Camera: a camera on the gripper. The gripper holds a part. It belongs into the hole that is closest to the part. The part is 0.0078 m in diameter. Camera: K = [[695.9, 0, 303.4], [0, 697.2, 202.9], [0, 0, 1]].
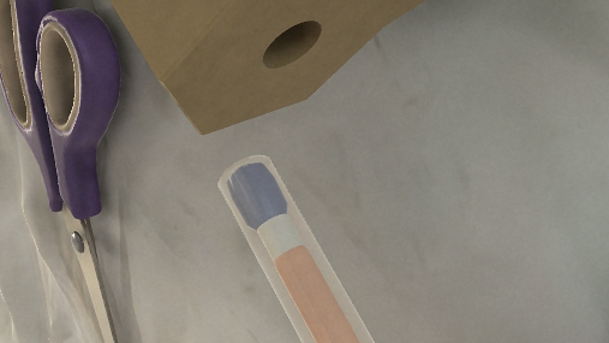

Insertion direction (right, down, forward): [-0.52, -0.81, 0.25]
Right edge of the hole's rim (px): (321, 26)
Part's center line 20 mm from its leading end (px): (315, 301)
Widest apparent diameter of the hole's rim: 70 px
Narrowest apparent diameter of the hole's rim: 30 px

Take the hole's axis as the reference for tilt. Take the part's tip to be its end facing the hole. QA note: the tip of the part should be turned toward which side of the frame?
Left

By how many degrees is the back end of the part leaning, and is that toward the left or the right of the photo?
3°, toward the left.
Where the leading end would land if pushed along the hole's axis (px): (193, 90)
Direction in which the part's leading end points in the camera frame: [-0.48, -0.84, 0.26]
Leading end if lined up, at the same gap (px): (342, 118)
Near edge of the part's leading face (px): (234, 161)

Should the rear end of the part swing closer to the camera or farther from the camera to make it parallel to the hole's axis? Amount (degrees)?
Farther, 1°
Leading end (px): (242, 168)

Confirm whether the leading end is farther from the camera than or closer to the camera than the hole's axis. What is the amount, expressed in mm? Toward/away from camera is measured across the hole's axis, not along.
Closer, 5.4 mm
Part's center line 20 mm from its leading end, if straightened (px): (322, 297)

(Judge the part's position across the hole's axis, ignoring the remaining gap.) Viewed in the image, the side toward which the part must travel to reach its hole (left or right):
Right
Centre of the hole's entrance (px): (292, 45)
